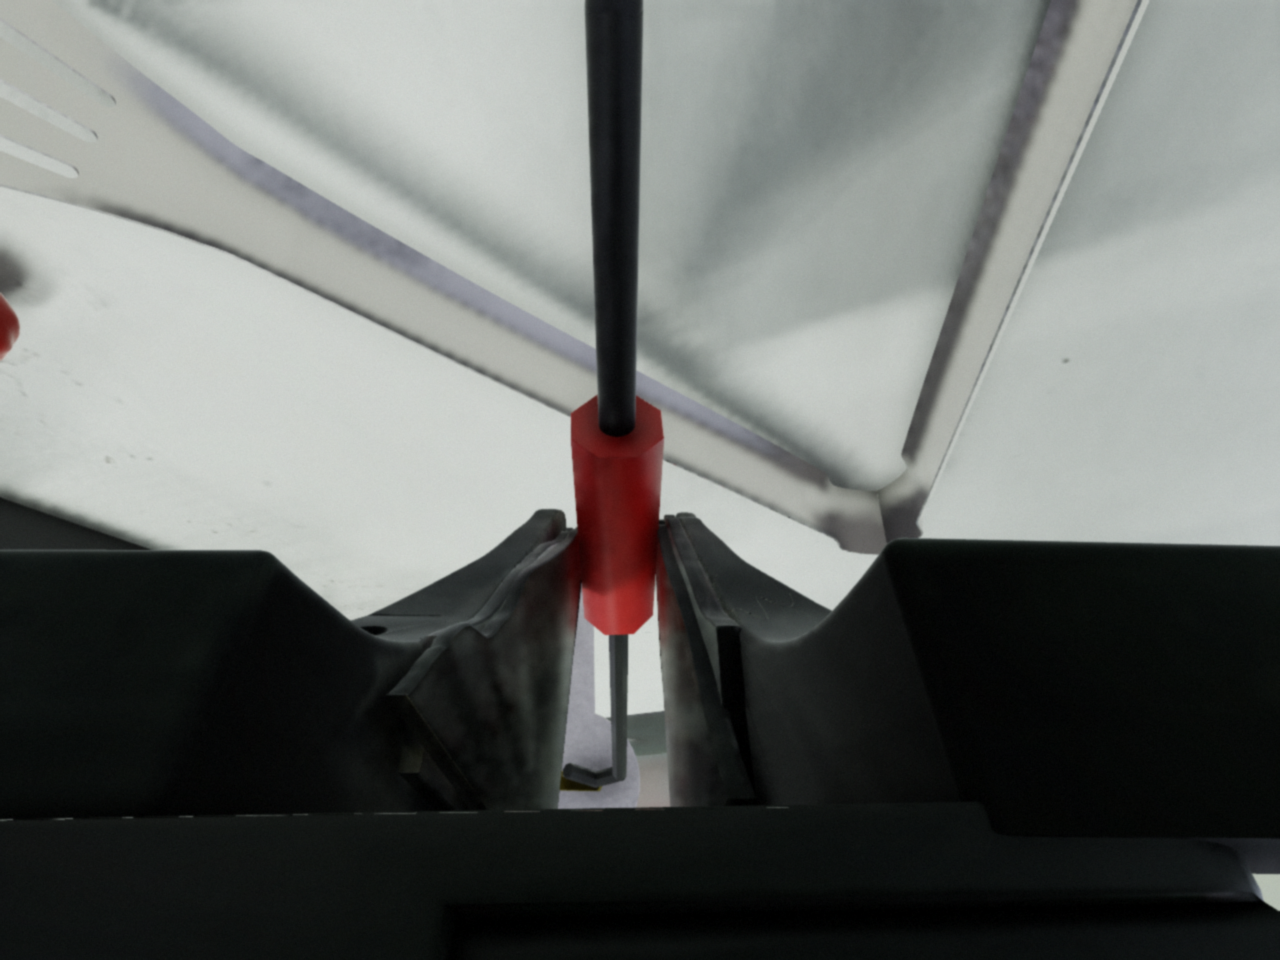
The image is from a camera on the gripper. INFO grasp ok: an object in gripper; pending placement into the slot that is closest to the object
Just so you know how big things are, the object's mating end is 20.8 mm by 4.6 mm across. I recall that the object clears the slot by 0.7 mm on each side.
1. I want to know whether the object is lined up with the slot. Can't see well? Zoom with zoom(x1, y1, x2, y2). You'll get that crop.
zoom(500, 640, 720, 860)
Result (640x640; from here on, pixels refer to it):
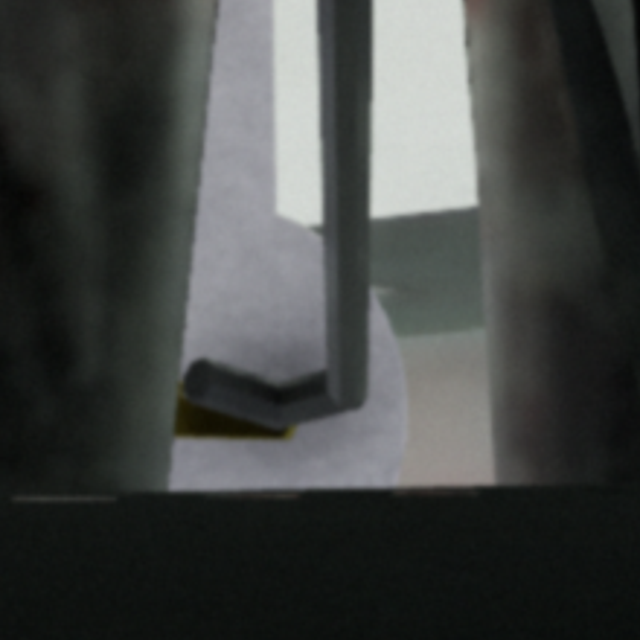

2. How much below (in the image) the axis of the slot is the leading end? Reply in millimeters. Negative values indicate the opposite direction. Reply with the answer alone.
2.4

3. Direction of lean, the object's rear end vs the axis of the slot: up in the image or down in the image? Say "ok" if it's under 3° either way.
up

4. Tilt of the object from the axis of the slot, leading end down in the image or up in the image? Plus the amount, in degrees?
down, 10.3°

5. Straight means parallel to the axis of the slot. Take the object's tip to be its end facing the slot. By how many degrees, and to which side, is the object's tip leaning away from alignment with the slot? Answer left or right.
2.5 degrees, right

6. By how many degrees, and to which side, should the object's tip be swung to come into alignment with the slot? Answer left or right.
2.5 degrees, left

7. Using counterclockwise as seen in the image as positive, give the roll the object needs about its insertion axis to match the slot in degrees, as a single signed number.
-3.3

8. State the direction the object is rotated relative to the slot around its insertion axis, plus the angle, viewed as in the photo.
counterclockwise, 3.3°

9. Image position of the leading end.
(281, 413)

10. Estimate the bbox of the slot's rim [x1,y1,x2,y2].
[110, 383, 292, 437]

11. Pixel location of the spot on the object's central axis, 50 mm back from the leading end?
(268, 240)

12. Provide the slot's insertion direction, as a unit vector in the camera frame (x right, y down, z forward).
[-0.06, 0.51, 0.86]

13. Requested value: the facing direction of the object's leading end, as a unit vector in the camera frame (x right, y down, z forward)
[-0.02, 0.66, 0.75]

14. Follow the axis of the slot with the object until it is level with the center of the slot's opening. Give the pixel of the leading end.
(279, 431)

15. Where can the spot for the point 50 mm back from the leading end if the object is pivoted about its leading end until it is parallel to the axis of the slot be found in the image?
(287, 334)
